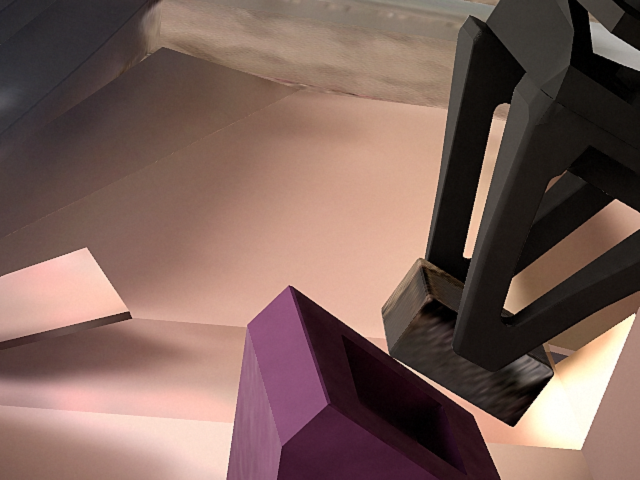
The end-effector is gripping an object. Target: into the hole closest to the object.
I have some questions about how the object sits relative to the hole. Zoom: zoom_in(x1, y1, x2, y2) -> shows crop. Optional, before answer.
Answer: zoom_in(310, 220, 570, 480)
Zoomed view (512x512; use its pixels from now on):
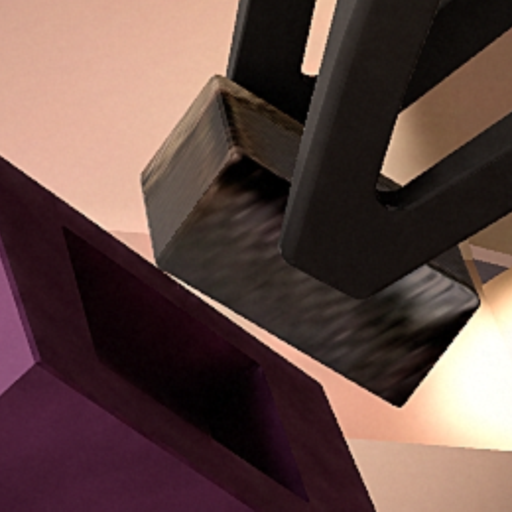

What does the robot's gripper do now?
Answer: Swing the object's back end 10° toward the bottom of the picture, pivoting on its leading end. Twist it 11° anticlockwise, as seen from its back end. Move the object 0.8 mm further from the camera. Then guide it straight in.
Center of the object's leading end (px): (264, 293)
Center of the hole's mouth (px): (184, 363)
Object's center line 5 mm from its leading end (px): (285, 266)
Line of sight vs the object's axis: 73°
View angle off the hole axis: 72°
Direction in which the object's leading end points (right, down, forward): [-0.57, 0.78, 0.27]
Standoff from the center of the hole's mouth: 16.1 mm
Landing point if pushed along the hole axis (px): (184, 365)
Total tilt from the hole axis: 10°
